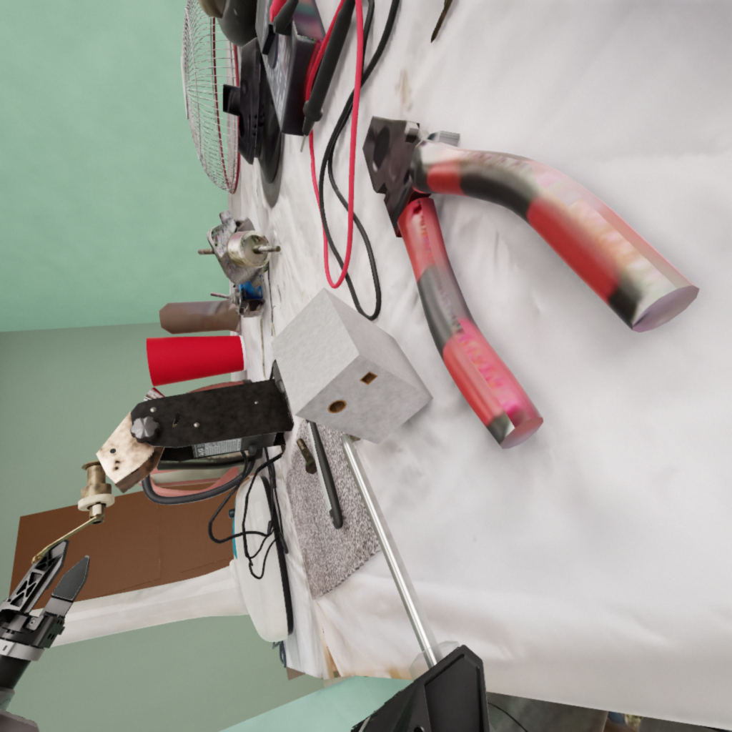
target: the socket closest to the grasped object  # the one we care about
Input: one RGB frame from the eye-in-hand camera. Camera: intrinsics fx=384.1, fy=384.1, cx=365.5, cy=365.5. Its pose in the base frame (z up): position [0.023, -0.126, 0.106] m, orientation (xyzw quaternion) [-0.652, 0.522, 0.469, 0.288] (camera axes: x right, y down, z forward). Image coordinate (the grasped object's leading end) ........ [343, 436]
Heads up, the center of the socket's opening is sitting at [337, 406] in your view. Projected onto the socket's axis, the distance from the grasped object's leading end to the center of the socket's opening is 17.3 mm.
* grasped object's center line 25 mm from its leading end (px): [365, 490]
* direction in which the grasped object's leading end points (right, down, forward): [-0.36, -0.66, 0.66]
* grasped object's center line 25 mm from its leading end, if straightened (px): [366, 490]
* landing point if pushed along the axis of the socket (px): [330, 404]
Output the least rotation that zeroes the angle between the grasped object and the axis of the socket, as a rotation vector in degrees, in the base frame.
[0, 0, -1]
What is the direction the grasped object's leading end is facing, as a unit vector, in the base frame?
[0.42, 0.91, -0.01]
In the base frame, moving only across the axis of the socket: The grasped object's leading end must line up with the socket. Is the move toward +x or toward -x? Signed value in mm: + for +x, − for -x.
-2
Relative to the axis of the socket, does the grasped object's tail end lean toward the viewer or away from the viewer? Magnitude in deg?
1 degree toward
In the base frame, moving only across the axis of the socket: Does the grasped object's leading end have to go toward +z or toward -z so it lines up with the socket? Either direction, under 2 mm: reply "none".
-z
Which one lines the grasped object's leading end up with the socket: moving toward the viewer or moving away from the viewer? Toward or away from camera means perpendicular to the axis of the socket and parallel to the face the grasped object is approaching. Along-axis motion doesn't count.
away
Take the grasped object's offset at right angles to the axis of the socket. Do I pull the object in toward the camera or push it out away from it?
Push it out away from the camera, 3 mm.
